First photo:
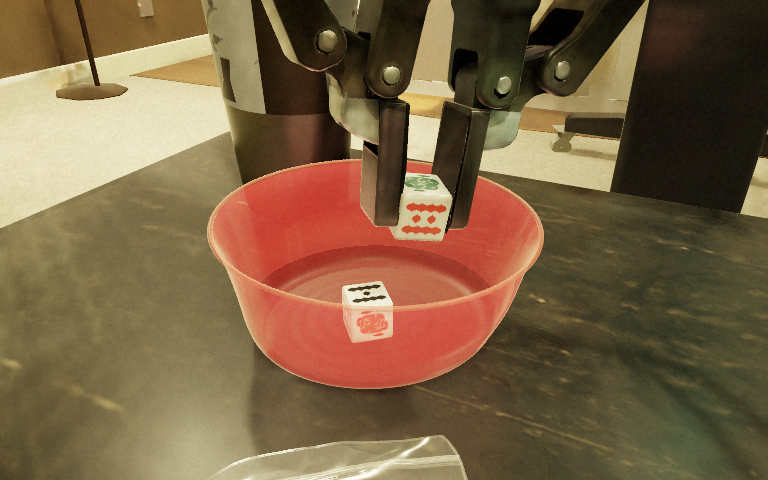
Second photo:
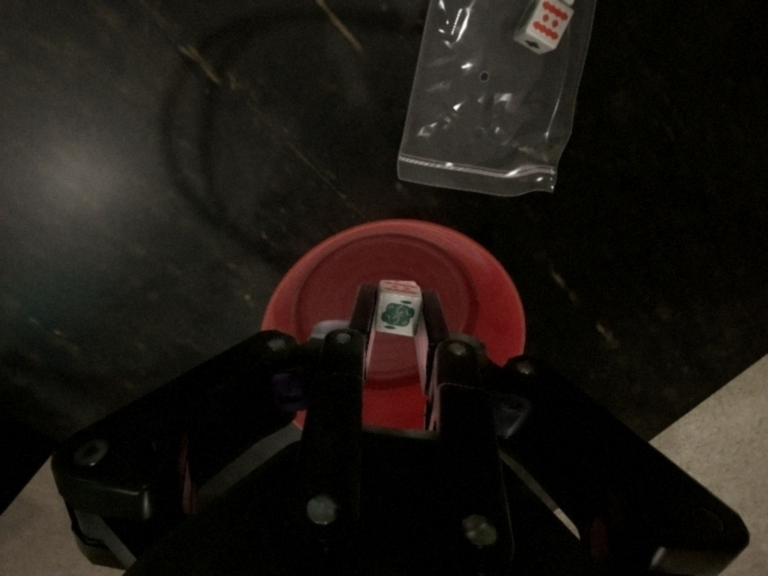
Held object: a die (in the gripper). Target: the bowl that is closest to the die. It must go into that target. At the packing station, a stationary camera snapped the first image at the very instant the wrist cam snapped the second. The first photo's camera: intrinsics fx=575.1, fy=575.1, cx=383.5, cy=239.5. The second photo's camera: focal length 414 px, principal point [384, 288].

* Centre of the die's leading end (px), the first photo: [411, 228]
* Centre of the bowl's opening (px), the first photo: [376, 214]
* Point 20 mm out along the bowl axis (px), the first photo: [377, 163]
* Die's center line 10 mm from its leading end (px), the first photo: [418, 200]
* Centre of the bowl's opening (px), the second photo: [396, 352]
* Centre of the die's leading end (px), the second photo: [397, 300]
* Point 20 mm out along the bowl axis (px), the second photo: [403, 377]
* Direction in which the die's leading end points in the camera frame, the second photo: [0.02, -0.28, 0.96]
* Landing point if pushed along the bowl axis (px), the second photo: [394, 293]
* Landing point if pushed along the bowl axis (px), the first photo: [410, 250]
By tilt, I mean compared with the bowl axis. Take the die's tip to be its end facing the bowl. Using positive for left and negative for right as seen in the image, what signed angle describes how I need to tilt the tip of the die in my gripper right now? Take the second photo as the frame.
5.7°
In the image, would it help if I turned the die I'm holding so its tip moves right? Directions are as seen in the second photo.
No
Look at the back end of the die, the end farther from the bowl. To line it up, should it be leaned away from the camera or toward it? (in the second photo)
Away
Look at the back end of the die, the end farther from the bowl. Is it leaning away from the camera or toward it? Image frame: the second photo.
Toward it
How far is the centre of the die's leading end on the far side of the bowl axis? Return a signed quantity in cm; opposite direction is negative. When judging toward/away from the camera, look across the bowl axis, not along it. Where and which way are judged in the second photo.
-2.77
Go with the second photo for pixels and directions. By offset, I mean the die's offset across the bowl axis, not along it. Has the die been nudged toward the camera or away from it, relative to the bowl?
Toward it
